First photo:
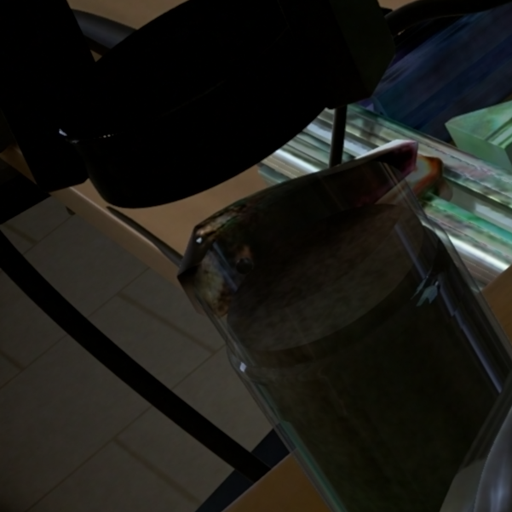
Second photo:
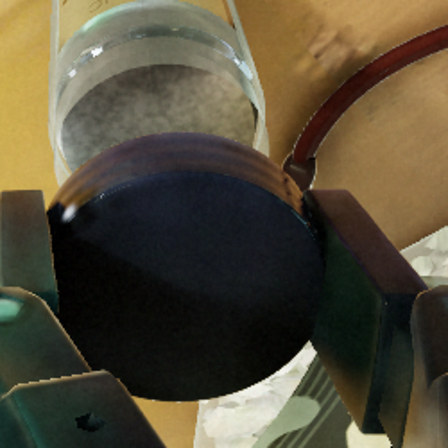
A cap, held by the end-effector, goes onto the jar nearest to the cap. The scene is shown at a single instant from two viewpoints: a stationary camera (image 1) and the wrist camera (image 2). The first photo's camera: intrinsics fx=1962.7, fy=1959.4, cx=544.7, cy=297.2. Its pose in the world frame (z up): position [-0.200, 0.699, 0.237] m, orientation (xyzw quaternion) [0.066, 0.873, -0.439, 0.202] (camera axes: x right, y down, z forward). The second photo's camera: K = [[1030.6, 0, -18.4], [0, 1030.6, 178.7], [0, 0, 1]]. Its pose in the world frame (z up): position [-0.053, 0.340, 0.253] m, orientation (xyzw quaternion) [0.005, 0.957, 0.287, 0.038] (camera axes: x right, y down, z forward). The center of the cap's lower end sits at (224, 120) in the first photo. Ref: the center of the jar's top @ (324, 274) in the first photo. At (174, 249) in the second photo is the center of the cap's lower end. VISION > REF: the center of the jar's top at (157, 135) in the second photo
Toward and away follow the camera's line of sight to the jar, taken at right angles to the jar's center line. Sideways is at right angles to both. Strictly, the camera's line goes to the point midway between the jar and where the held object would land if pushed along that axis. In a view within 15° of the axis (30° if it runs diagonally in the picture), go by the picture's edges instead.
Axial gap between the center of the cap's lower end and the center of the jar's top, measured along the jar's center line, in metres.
0.0333 m
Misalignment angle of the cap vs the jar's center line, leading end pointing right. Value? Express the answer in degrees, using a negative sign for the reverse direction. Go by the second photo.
0
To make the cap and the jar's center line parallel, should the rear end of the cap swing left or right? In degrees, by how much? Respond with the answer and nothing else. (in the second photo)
0°
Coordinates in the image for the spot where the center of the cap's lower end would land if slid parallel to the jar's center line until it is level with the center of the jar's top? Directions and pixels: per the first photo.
(325, 280)
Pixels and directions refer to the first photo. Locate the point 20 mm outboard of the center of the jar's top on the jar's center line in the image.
(265, 181)
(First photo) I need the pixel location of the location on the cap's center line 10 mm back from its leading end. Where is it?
(191, 68)
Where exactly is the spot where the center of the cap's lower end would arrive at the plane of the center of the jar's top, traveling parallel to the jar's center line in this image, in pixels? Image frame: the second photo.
(159, 144)
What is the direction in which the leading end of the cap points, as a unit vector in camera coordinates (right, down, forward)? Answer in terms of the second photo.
[0.08, -0.52, 0.85]
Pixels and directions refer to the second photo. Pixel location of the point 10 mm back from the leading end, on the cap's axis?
(179, 285)
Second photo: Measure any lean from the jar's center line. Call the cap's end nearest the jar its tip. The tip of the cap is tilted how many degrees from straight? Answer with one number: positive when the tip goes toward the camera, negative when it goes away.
-2°
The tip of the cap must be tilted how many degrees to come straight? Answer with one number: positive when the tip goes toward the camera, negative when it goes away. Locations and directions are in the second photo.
+2°
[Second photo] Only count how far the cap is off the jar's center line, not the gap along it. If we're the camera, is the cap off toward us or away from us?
away from us
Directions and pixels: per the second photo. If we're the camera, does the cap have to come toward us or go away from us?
toward us
